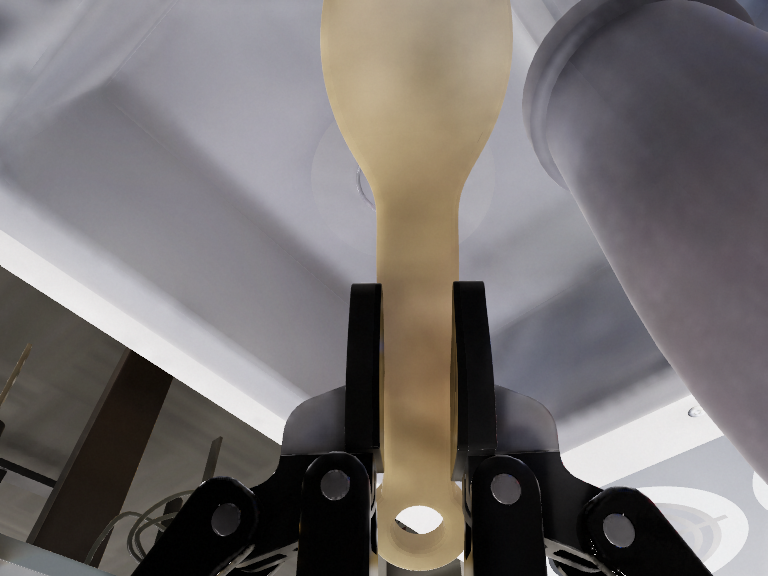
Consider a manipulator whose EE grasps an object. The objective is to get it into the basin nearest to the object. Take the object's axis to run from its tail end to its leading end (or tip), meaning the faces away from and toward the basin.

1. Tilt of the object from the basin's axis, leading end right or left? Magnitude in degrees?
0.0°
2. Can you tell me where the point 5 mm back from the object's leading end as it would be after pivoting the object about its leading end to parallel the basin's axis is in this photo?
(415, 290)
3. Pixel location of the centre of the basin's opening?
(406, 256)
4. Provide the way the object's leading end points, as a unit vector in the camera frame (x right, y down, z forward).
[0.03, -0.28, 0.96]
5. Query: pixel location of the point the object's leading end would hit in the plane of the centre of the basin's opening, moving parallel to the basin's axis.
(408, 186)
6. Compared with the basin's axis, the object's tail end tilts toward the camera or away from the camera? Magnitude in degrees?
Toward, 20.9°
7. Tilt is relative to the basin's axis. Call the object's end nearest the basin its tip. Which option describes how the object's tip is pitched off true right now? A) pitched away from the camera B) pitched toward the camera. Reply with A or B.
A
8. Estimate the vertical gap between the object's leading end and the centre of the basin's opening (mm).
46.8 mm
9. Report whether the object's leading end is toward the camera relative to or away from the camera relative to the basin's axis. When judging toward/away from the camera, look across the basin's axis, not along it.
Toward
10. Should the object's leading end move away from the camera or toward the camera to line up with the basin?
Away
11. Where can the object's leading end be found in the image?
(414, 277)
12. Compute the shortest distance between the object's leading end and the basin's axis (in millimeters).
25.7 mm
